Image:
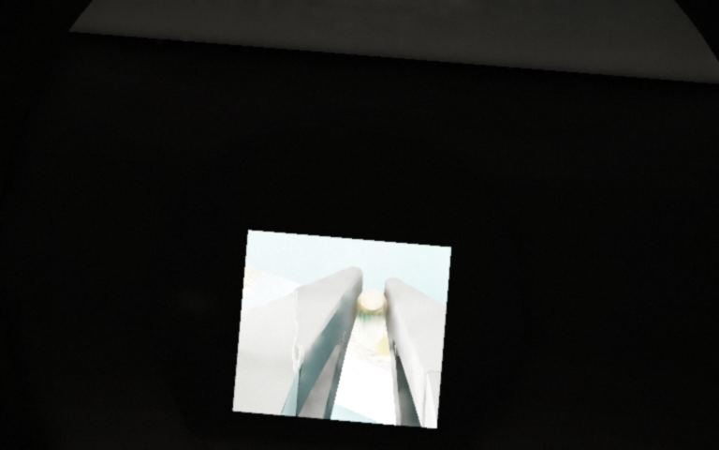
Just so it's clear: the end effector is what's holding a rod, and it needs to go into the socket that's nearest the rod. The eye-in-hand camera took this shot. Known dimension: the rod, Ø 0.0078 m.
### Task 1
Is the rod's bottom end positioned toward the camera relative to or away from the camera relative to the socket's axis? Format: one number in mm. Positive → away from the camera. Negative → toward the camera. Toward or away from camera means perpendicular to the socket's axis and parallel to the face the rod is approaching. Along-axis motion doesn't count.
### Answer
2
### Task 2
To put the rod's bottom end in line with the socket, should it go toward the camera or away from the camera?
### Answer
Toward
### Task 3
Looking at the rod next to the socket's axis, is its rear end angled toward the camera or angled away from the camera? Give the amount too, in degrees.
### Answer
Toward, 7°
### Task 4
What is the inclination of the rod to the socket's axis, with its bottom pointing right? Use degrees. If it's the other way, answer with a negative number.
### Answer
-10
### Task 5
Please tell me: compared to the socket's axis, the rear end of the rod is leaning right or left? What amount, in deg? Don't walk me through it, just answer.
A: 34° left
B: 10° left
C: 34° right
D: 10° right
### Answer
D
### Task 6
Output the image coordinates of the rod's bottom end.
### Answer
(368, 336)
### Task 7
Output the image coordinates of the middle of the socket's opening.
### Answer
(387, 343)
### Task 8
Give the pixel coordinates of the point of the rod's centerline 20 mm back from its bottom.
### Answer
(371, 306)
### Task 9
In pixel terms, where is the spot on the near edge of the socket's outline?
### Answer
(391, 355)
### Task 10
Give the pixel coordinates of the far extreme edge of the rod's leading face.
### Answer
(365, 325)
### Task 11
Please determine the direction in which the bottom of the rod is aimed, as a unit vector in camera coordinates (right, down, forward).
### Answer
[-0.03, 0.52, 0.86]
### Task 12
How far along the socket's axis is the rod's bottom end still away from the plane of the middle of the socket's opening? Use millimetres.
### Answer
4 mm
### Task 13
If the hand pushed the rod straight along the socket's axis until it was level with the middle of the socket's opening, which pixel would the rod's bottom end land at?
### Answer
(370, 342)
